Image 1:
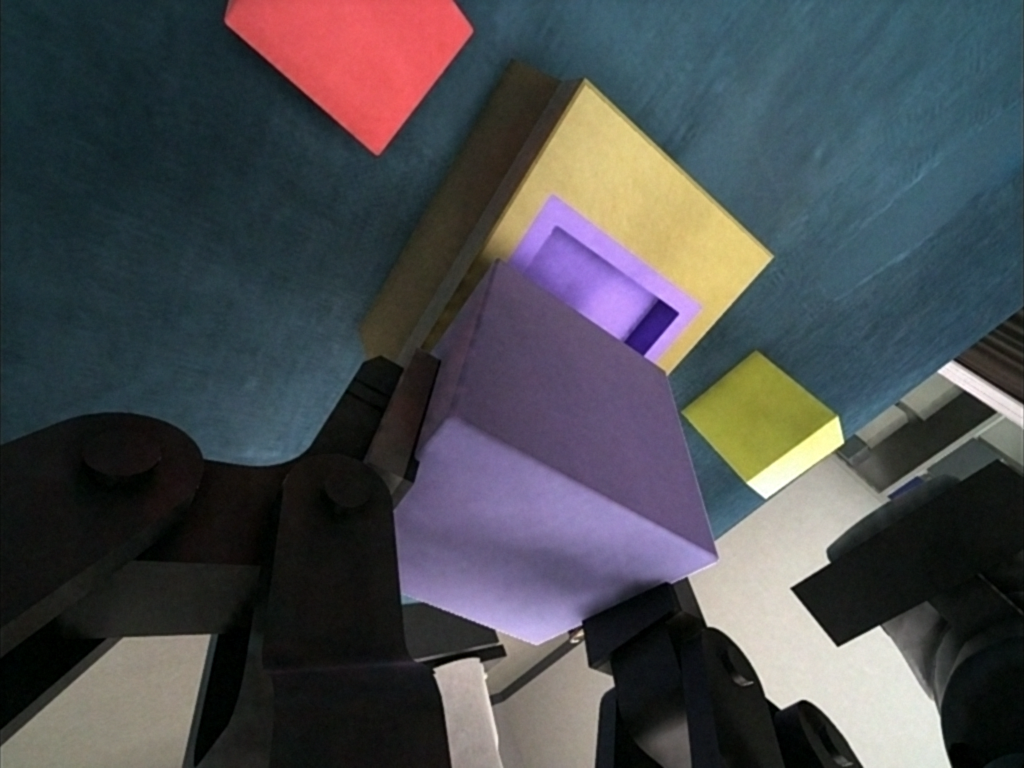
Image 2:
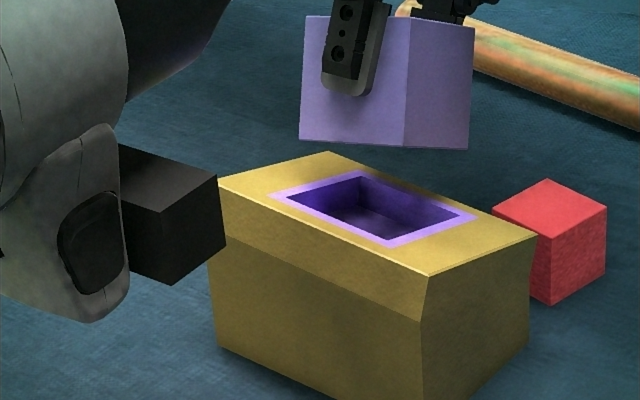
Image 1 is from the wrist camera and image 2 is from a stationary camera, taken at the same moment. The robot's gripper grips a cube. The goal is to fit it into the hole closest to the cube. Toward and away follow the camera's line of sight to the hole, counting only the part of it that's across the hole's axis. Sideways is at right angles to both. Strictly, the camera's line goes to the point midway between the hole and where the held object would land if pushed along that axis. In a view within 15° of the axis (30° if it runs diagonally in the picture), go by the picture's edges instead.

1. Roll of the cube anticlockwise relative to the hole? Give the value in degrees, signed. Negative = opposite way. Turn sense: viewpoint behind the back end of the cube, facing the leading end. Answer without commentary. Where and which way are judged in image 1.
+1
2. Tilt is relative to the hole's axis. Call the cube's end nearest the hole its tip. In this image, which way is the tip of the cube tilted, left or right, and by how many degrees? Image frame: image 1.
Right, 18 degrees
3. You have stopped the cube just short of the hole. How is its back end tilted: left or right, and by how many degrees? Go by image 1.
Left, 18°
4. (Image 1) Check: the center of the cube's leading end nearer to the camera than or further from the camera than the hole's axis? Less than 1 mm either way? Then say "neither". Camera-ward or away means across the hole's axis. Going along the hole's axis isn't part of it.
nearer
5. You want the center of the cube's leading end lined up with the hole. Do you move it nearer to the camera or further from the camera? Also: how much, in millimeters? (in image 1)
8 mm further
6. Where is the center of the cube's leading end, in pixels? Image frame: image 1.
(525, 383)
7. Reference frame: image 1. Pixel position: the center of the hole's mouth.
(570, 342)
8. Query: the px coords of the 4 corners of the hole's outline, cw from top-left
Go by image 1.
(555, 224), (680, 313), (581, 429), (456, 372)
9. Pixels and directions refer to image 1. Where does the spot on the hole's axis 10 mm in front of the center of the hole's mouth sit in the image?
(580, 358)
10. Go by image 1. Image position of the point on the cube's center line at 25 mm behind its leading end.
(517, 455)
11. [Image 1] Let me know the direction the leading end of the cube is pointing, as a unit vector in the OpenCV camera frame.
[0.10, -0.63, 0.77]
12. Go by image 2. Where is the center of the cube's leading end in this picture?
(383, 145)
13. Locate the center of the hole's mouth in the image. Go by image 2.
(373, 206)
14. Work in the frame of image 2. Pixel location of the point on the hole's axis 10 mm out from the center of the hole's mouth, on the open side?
(377, 183)
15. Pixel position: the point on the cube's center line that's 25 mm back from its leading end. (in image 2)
(387, 83)
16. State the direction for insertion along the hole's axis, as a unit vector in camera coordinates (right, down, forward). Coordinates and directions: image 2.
[-0.15, 0.93, 0.34]
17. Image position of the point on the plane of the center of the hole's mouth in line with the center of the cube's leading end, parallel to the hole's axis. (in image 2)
(375, 191)
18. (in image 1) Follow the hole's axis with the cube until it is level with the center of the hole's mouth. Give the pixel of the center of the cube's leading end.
(511, 347)
